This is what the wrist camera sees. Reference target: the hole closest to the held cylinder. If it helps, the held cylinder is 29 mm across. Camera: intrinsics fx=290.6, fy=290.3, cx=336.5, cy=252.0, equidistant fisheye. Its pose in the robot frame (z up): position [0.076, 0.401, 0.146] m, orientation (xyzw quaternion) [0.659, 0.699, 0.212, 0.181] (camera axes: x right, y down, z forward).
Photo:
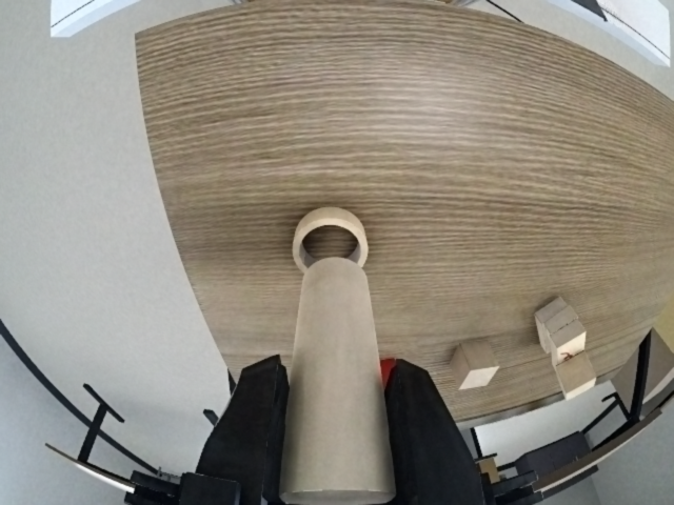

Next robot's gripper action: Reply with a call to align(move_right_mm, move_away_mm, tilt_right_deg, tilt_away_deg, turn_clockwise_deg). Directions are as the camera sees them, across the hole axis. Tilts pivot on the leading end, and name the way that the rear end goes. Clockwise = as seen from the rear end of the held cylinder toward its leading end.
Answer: align(-2.0, 1.9, 1, 2, 0)
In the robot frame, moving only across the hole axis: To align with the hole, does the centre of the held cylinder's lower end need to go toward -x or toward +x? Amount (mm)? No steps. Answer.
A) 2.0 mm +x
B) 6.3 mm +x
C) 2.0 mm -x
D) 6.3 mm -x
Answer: A
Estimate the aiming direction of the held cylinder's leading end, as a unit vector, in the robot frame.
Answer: [0.03, 0.02, -1.00]
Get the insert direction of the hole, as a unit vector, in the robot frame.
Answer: [0.00, 0.00, -1.00]
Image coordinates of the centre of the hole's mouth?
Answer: (330, 252)
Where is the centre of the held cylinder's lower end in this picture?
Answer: (335, 284)
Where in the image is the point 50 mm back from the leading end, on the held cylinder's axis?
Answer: (335, 377)
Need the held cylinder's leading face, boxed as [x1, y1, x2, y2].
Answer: [302, 256, 367, 308]
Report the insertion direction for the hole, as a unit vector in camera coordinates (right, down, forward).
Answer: [-0.03, -0.53, 0.84]
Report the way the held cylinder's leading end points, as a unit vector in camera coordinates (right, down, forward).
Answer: [-0.01, -0.51, 0.86]
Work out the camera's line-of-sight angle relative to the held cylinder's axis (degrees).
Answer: 37°
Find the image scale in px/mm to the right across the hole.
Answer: 1.9
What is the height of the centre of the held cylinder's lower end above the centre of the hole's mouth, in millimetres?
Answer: 29.7 mm
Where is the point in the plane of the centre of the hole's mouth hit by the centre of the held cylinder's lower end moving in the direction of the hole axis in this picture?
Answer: (333, 249)
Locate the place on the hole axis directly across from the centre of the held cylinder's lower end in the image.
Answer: (330, 287)
